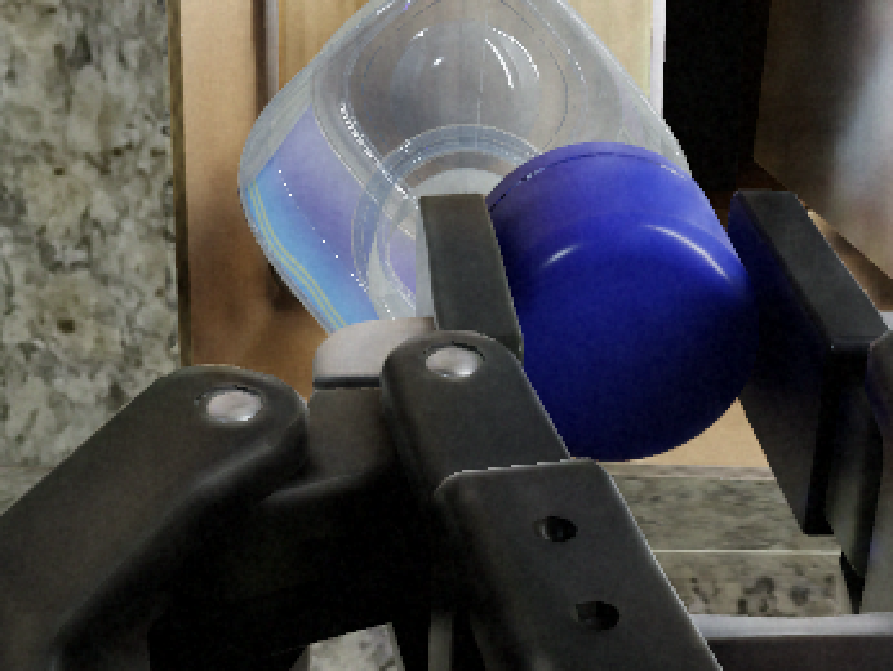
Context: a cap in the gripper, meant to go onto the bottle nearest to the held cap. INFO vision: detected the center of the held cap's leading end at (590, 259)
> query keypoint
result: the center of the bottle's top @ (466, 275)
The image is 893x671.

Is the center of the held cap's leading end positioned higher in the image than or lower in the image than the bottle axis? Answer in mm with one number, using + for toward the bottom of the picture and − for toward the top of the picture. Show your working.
Leading end at (590, 259), bottle at (466, 275)
Gap along the axis ≈ 12.5 mm
Pushed straight on, it lands at (582, 236)
Its miss has a component of 40.8 px toward the top of the picture
Scale that way ≈ 7.68 px/mm
Offset = 40.8 / 7.68 = 5.3 mm
=> -5.3
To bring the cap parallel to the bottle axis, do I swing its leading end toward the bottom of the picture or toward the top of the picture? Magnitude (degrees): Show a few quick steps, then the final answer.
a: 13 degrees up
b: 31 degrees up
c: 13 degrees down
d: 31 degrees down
Leading end at (590, 259)
20 mm back along its center line: (622, 345)
If it were straight, that would be at (606, 305)
The difference has a component of 41.0 px toward the bottom of the picture
At about 9.17 px/mm, that's 41.0 / 9.17 = 4.5 mm
Its rear end leans asin(4.5 / 20) = 13° that way, so its leading end points toward the top of the picture
=> c
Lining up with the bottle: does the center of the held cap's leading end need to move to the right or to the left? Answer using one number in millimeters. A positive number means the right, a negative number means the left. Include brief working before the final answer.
Leading end at (590, 259), bottle at (466, 275)
Gap along the axis ≈ 12.5 mm
Pushed straight on, it lands at (582, 236)
Its miss has a component of 114.6 px to the right
Scale that way ≈ 7.92 px/mm
Offset = 114.6 / 7.92 = 14.5 mm
=> -14.5
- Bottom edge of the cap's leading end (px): (582, 371)
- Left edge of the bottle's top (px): (366, 275)
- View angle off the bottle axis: 14 degrees
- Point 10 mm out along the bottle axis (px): (467, 296)
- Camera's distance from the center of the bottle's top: 19.0 cm
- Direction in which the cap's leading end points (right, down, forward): [-0.05, -0.41, 0.91]
